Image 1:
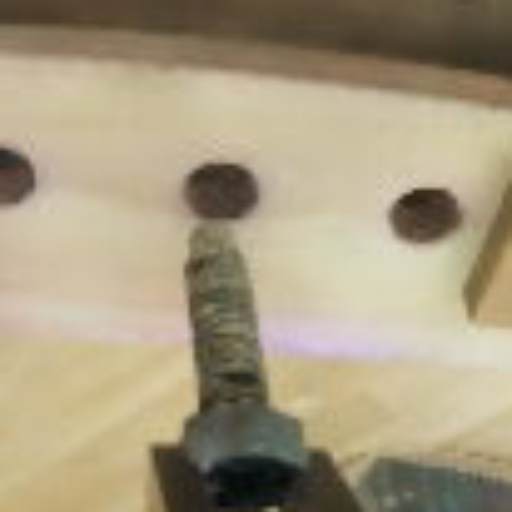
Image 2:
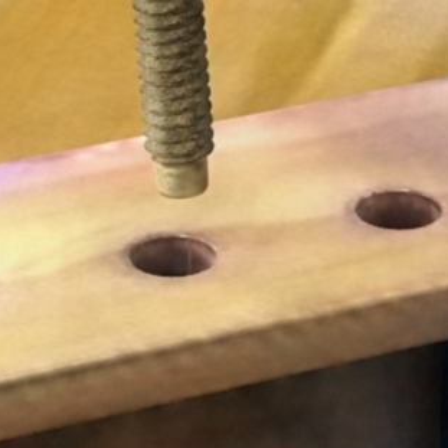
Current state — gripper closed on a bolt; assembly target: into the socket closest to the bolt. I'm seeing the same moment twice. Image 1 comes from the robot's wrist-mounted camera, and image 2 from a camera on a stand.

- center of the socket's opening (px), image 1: (219, 192)
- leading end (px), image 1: (212, 236)
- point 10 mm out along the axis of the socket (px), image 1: (224, 229)
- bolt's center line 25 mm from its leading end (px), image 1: (227, 349)
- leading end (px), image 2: (183, 190)
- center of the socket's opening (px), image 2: (173, 255)
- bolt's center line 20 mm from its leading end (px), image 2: (174, 76)
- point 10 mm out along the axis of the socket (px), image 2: (172, 201)
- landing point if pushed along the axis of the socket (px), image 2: (183, 250)
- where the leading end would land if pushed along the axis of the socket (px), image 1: (207, 195)
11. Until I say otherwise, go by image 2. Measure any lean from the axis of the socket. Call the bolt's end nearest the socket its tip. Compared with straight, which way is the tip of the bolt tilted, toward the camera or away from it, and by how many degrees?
Toward the camera, 3°
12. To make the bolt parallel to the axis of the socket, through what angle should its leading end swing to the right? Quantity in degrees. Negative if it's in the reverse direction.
-4
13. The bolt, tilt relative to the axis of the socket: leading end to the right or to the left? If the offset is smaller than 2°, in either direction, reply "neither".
right
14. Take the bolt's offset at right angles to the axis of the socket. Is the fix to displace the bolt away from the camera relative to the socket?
No
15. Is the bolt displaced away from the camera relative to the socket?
Yes
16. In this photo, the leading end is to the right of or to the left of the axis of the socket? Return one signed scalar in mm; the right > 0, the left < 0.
1.7
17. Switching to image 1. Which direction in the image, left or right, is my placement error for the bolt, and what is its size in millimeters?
Left, 2.3 mm
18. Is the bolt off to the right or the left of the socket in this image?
The left
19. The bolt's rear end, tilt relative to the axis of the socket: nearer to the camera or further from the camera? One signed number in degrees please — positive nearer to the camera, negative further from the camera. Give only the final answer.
-5
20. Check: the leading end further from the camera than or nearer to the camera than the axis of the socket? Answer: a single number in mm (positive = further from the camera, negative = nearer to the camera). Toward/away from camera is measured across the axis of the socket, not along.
0.2
